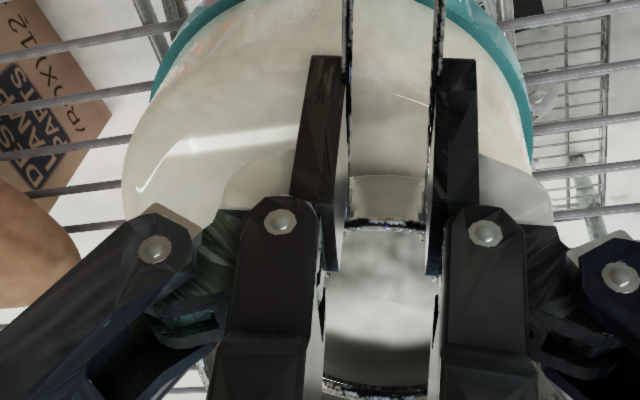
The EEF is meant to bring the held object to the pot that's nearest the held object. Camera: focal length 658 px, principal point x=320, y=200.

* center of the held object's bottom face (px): x=383, y=296
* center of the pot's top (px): x=317, y=247
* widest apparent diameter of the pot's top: 391 px
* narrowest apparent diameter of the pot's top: 282 px
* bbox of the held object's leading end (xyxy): [237, 171, 539, 391]
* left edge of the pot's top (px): x=129, y=224
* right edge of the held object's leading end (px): x=535, y=314
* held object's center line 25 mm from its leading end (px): x=380, y=364
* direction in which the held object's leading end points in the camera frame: [0.11, -0.59, 0.80]
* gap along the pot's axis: 3.6 mm
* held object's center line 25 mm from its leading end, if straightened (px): x=379, y=368
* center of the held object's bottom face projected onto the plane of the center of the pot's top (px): x=384, y=286

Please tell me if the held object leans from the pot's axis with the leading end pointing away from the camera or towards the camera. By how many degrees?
away, 4°

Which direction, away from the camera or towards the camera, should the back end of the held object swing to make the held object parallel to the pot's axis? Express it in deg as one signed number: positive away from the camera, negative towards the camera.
4

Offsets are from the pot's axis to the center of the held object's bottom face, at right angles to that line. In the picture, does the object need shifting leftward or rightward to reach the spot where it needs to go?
It needs shifting leftward.

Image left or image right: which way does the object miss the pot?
Image right

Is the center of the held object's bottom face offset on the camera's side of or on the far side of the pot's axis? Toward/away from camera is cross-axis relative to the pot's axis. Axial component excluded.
far side

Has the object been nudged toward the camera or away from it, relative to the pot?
Away from it
